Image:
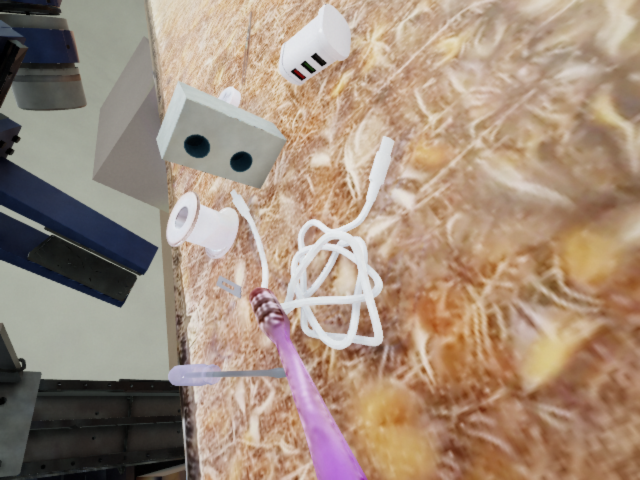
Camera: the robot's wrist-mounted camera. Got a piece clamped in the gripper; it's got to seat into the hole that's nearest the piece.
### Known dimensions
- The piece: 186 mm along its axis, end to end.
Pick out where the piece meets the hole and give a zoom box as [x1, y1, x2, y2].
[30, 90, 370, 430]
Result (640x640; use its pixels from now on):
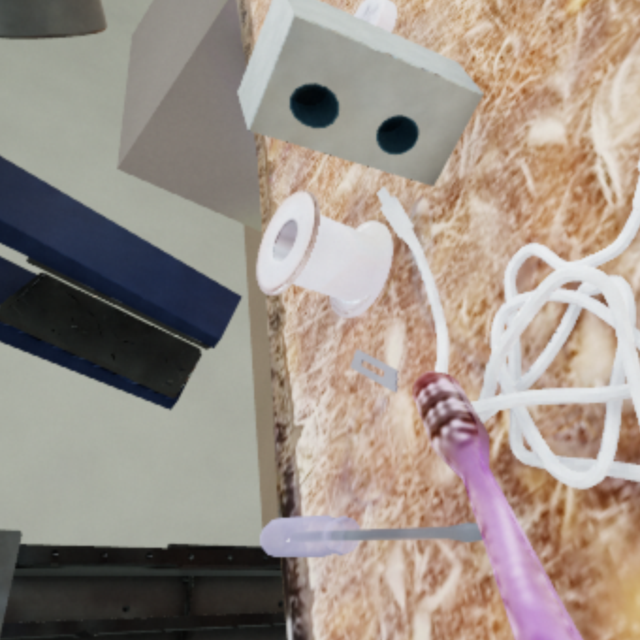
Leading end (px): [432, 381]
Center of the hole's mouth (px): [314, 106]
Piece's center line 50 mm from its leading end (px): [492, 514]
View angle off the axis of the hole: 27°
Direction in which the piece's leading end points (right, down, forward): [-0.38, -0.43, 0.82]
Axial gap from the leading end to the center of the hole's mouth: 155.3 mm
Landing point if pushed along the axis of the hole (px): [317, 114]
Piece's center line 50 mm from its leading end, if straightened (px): [503, 544]
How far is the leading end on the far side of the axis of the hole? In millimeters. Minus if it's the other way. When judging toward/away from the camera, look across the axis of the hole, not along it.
3.8
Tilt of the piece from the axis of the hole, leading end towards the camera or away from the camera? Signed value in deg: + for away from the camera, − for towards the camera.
14
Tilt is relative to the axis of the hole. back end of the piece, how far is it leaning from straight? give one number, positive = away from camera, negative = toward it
-14°
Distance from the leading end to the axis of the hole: 3.8 mm
